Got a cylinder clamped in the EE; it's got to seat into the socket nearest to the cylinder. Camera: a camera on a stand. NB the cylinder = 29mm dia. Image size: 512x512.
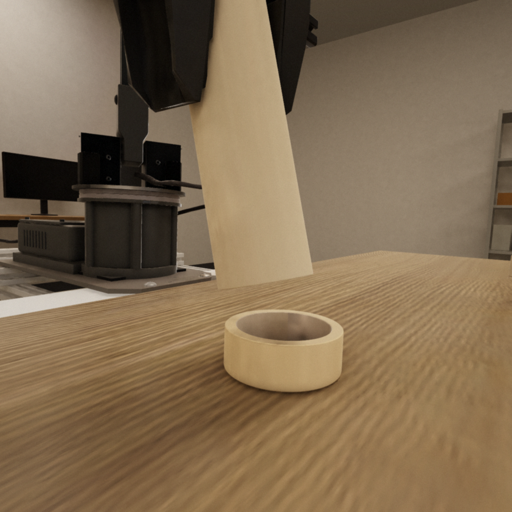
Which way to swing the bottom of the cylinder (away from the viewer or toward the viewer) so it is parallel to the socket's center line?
Away

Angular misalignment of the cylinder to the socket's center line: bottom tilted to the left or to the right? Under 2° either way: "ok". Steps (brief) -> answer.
Bottom at (265, 282)
50 mm back along its center line: (239, 122)
If it were straight, that would be at (271, 111)
The difference has a component of 33.8 px to the left
At about 3.34 px/mm, that's 33.8 / 3.34 = 10.1 mm
Its upper end leans asin(10.1 / 50) = 12° that way, so its bottom points to the right
Final answer: Right

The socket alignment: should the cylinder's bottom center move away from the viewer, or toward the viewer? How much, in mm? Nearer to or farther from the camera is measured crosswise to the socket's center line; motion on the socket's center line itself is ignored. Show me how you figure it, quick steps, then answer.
Bottom at (265, 282), socket at (283, 324)
Gap along the axis ≈ 17.2 mm
Pushed straight in, it lands at (263, 337)
Its miss has a component of 13.9 px toward the viewer
Scale that way ≈ 0.95 px/mm
Offset = 13.9 / 0.95 = 14.6 mm
Final answer: 14.6 mm away
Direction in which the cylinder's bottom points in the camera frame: [0.16, 0.99, -0.04]
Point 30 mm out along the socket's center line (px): (287, 238)
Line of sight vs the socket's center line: 73°
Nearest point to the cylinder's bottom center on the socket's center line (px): (285, 275)
